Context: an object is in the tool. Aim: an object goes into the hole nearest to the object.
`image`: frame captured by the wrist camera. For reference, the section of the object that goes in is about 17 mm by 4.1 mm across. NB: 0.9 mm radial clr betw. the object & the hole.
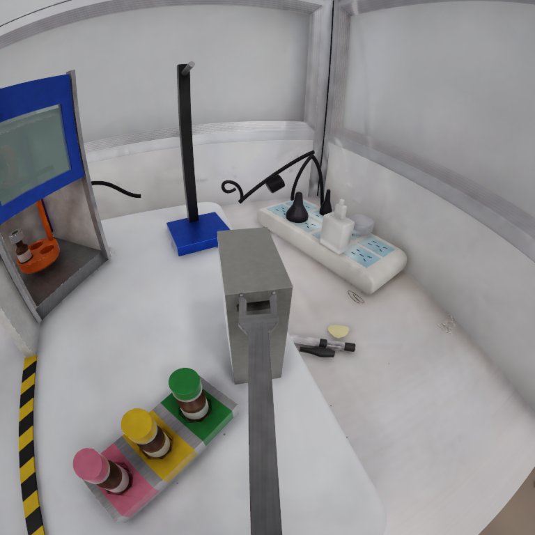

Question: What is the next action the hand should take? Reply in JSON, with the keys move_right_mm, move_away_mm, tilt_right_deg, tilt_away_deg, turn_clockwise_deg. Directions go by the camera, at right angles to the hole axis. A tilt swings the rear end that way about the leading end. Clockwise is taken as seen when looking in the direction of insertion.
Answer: {"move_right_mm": -2.4, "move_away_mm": 10.4, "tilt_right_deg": 9, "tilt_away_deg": 2, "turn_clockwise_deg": 5}
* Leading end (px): (257, 292)
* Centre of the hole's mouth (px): (255, 306)
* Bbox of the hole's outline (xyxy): [236, 300, 274, 311]
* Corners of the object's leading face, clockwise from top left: (238, 291), (276, 288), (276, 294), (239, 297)
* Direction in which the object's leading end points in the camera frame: [-0.04, -0.60, 0.80]
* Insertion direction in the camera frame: [-0.20, -0.59, 0.78]
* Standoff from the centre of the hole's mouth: 2 mm
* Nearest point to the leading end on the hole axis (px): (256, 309)
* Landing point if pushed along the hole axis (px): (256, 289)
